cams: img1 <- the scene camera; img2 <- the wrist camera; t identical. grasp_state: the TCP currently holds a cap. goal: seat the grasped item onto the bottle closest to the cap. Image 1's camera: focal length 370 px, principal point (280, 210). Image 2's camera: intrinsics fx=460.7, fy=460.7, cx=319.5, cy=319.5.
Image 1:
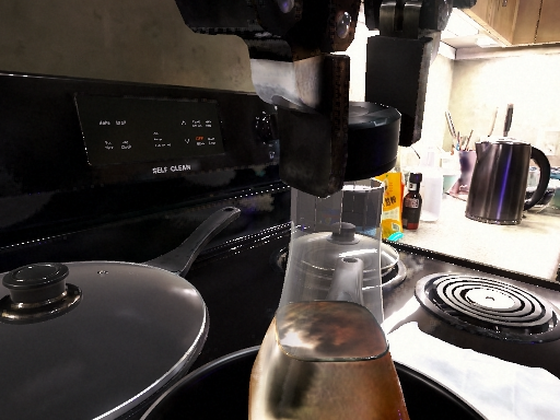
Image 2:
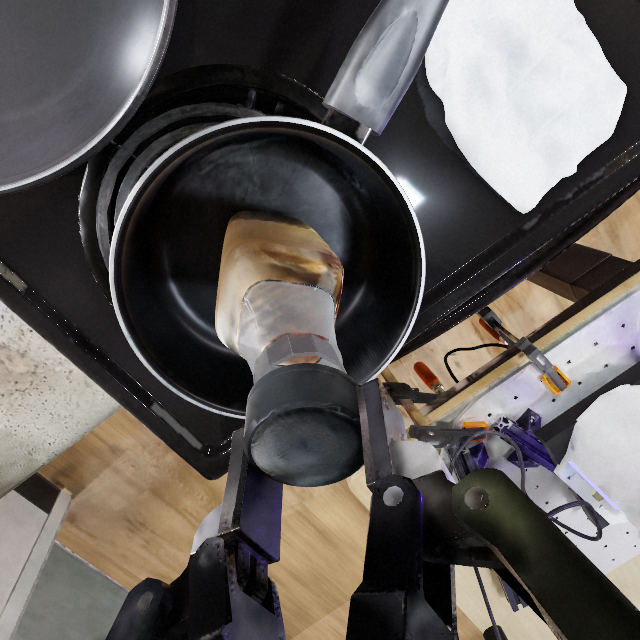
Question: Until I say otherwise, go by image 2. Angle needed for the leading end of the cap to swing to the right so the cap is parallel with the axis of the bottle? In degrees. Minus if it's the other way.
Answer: -9
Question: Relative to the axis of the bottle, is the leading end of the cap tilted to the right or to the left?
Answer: Right
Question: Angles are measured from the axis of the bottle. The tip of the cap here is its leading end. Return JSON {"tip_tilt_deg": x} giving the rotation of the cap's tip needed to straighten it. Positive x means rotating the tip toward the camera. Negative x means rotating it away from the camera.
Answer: {"tip_tilt_deg": -10}
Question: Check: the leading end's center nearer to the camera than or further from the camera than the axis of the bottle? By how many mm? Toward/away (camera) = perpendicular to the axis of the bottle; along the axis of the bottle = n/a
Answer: 0 mm
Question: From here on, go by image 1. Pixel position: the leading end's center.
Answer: (339, 164)
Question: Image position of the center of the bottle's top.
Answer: (338, 181)
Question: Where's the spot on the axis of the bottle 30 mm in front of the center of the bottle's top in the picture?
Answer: (343, 97)
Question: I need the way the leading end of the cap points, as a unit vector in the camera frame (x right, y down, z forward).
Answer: [0.05, 0.88, 0.46]
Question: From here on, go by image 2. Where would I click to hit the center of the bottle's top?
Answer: (303, 395)
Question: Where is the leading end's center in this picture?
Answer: (306, 405)
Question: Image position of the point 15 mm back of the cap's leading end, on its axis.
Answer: (307, 439)
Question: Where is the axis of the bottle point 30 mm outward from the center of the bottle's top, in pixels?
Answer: (318, 449)
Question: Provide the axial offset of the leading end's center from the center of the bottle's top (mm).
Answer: 6 mm
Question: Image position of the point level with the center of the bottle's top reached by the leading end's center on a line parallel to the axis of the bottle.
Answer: (304, 396)
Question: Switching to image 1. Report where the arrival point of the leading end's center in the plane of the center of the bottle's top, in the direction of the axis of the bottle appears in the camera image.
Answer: (338, 181)
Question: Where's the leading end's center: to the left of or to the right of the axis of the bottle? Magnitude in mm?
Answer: 0 mm
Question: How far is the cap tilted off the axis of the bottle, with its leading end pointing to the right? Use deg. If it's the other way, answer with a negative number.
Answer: 2
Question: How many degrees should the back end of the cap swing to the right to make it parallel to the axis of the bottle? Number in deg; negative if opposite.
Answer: 2
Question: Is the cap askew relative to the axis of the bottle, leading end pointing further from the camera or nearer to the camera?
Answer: Further
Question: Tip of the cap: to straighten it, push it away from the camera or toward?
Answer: Toward
